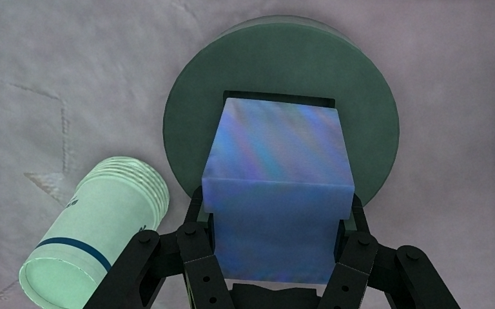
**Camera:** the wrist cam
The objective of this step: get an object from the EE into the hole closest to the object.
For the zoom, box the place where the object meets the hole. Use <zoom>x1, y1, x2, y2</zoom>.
<zoom>120, 29, 400, 309</zoom>
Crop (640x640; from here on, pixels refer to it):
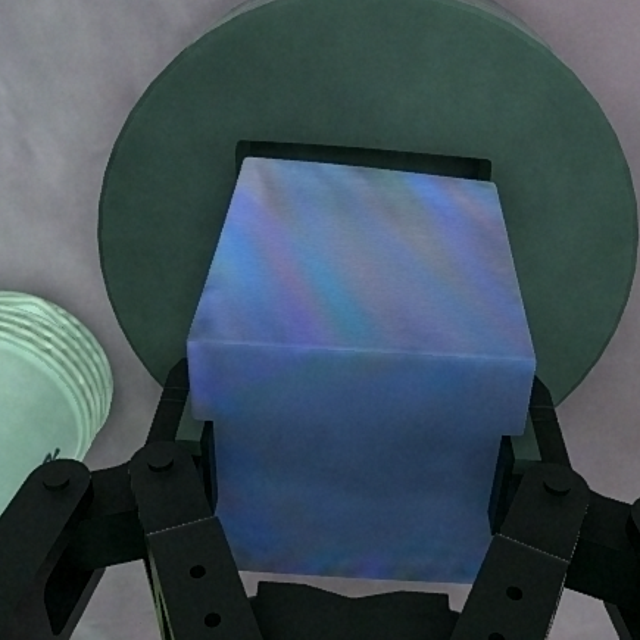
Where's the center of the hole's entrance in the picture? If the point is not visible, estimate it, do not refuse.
[358, 268]
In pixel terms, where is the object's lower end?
[360, 279]
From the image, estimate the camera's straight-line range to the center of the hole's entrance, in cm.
23.9 cm
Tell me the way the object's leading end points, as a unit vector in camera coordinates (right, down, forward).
[0.08, -0.54, 0.84]
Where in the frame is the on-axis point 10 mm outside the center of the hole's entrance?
[356, 284]
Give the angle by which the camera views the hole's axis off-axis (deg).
26°
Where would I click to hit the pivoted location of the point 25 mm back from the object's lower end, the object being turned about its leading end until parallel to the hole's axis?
[357, 322]
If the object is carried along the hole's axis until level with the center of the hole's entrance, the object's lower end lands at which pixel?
[360, 269]
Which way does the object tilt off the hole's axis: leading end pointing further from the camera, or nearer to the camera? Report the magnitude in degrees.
Nearer, 5°
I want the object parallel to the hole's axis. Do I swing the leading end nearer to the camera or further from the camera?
Further
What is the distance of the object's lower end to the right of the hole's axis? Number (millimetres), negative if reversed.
0.8
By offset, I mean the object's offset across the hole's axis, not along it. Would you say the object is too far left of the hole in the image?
No
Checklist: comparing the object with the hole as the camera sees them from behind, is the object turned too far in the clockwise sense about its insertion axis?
Yes
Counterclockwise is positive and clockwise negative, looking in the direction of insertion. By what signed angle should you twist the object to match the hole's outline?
+2°
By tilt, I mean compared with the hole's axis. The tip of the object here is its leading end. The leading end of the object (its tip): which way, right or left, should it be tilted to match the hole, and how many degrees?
Right, 2°
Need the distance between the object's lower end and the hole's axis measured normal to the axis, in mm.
0.8 mm
